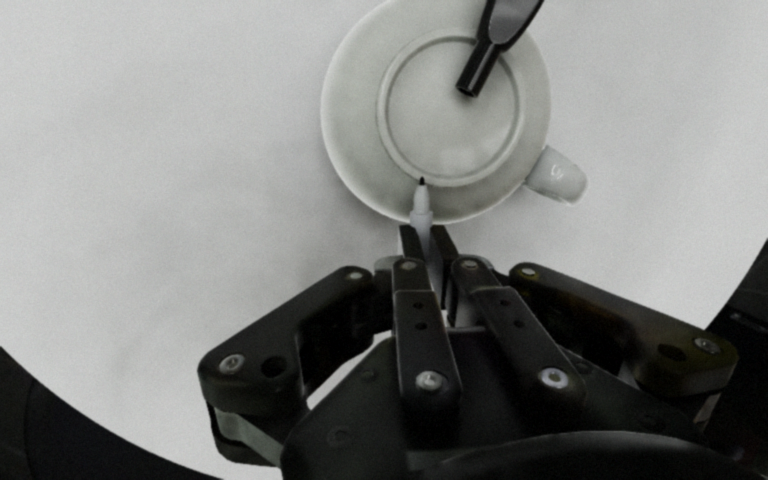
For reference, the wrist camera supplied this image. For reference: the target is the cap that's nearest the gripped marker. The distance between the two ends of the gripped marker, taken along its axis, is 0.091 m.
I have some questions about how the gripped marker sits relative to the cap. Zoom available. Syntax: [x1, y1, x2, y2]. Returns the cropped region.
[330, 30, 550, 250]
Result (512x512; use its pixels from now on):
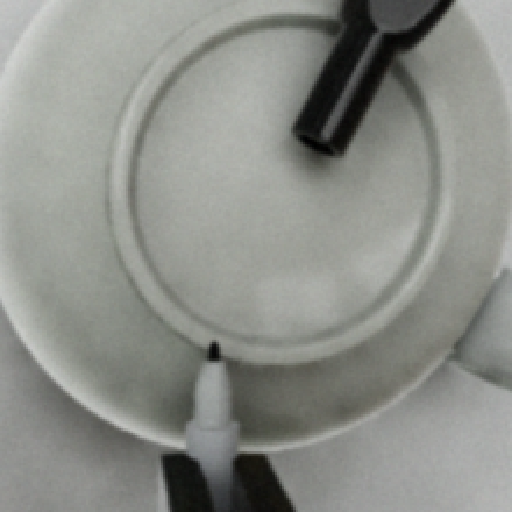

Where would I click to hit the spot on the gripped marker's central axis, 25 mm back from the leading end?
[211, 470]

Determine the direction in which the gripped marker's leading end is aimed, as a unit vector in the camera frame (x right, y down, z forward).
[0.00, -0.96, -0.29]

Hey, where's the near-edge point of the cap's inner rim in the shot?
[318, 140]

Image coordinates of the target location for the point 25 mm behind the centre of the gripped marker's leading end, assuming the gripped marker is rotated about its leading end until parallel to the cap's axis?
[152, 458]

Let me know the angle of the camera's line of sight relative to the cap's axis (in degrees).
78 degrees

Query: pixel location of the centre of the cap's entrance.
[316, 144]

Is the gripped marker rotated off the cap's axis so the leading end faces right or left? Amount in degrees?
Left, 26 degrees

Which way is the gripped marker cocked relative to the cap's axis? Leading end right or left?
Left

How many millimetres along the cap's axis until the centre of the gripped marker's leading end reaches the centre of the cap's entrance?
36.7 mm

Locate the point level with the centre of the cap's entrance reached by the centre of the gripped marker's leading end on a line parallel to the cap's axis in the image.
[313, 149]

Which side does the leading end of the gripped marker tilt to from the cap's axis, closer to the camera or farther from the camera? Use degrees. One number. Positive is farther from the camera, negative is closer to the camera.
-7

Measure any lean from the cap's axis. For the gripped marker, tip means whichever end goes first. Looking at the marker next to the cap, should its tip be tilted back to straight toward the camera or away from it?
Its tip should be tilted back away from the camera.

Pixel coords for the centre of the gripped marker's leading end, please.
[214, 339]

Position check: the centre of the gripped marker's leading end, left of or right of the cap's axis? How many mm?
Left, 0.1 mm

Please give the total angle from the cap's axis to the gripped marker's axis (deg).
27 degrees
